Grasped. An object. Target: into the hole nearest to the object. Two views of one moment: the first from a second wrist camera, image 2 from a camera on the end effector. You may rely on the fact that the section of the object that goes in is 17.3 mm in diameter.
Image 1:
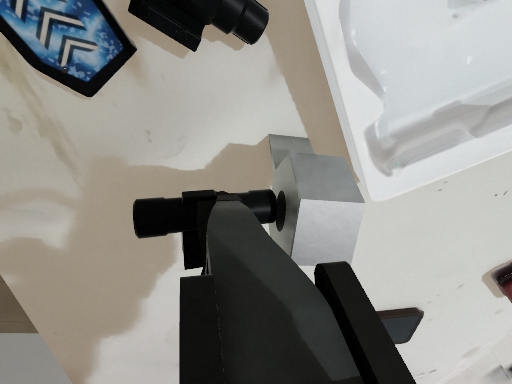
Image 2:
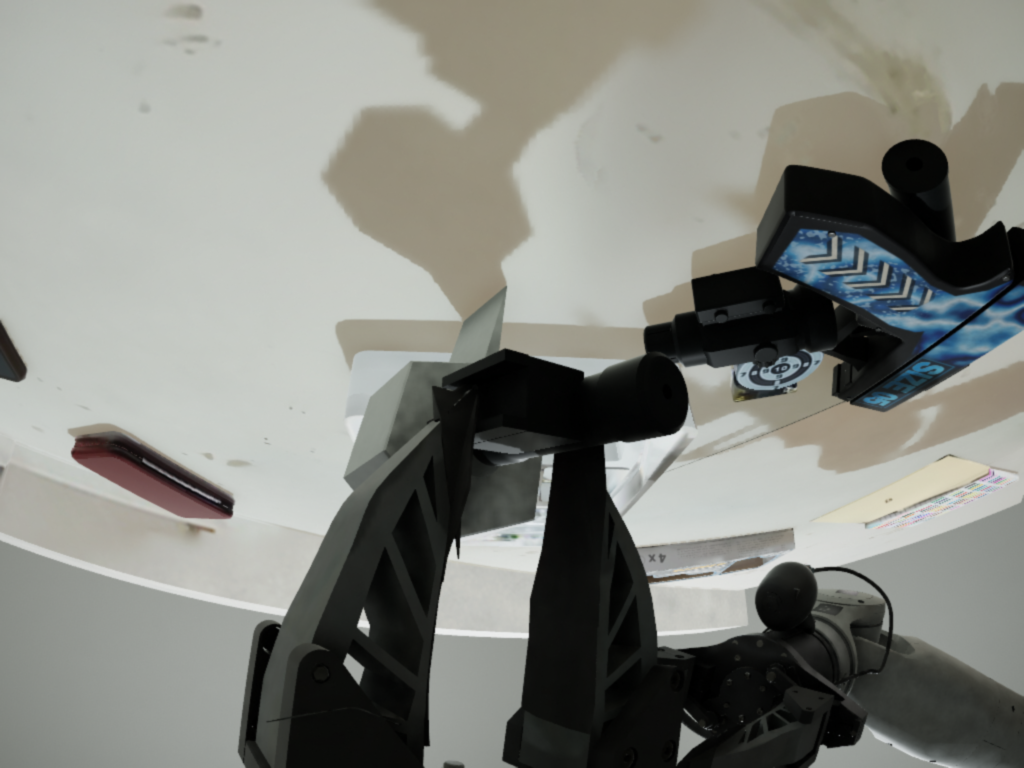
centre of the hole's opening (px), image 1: (280, 210)
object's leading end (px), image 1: (272, 205)
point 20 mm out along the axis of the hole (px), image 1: (241, 208)
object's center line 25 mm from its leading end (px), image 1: (223, 210)
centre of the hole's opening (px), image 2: (474, 442)
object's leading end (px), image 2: (490, 436)
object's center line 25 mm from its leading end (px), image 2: (545, 423)
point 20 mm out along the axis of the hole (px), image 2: (517, 418)
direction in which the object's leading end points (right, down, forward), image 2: [-0.59, 0.22, 0.78]
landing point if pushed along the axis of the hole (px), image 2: (481, 441)
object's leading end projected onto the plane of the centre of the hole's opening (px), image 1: (280, 206)
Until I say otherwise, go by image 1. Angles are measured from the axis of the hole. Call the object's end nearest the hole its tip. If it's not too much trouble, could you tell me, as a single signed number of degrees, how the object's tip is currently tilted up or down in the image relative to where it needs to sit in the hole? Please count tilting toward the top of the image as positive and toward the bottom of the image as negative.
+9°
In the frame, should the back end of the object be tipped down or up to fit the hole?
up
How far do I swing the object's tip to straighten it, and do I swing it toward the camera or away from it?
8°, toward the camera
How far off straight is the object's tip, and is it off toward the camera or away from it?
8°, away from the camera
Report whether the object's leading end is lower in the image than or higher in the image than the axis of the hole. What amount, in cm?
0.24 cm higher
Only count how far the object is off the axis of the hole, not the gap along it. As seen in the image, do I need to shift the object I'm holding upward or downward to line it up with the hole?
downward
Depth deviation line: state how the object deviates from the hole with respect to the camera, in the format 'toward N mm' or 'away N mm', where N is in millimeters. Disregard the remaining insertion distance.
toward 0.9 mm
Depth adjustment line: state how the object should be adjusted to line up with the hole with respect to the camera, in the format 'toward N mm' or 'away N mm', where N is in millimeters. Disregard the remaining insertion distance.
away 0.9 mm
